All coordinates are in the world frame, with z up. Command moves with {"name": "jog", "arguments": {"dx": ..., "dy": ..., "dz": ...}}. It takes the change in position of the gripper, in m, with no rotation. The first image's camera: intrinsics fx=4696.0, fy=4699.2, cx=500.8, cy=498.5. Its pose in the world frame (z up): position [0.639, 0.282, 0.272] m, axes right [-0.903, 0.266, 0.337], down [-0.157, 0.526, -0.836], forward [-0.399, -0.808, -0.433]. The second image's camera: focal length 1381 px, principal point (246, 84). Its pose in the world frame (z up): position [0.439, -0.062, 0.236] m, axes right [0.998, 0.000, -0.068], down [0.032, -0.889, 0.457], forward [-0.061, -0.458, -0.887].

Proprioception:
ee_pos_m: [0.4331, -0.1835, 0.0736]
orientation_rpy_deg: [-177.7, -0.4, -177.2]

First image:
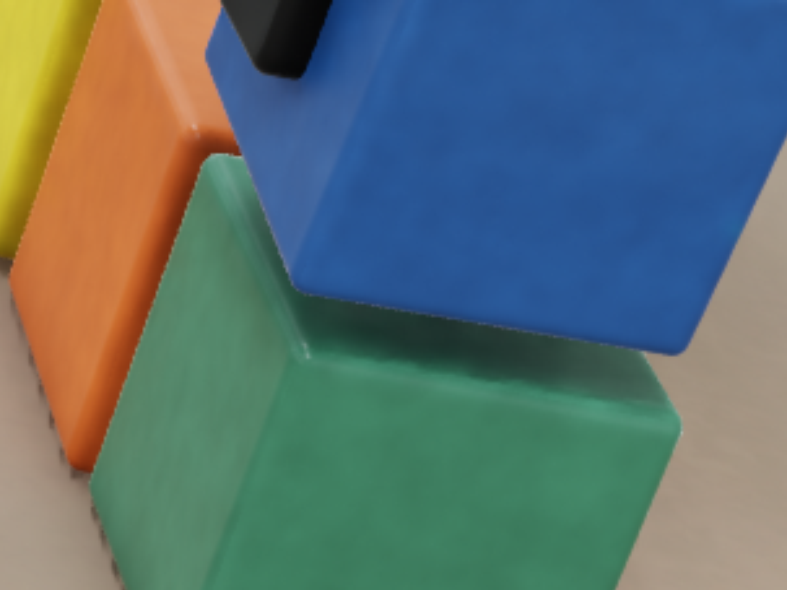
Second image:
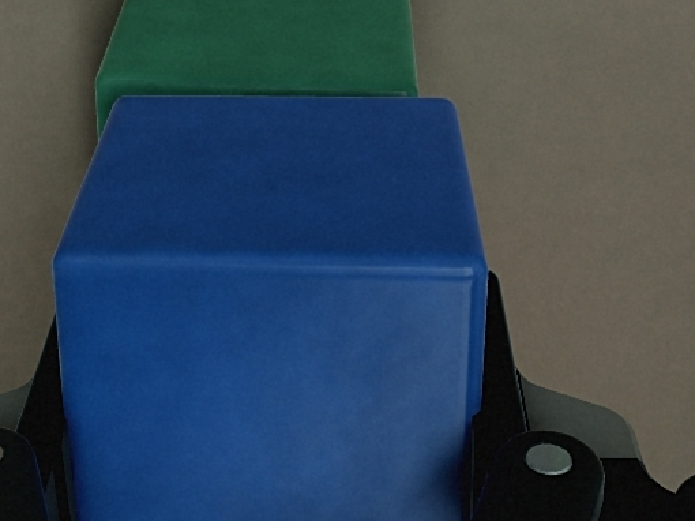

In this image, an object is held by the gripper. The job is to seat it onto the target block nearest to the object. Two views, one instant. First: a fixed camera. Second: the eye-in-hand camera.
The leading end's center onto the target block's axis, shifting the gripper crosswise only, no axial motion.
{"name": "jog", "arguments": {"dx": -0.0054, "dy": -0.0029, "dz": 0.0000}}

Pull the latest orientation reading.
[-177.7, -0.4, -177.2]

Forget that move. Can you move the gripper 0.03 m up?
{"name": "jog", "arguments": {"dx": 0.0000, "dy": 0.0000, "dz": 0.0300}}
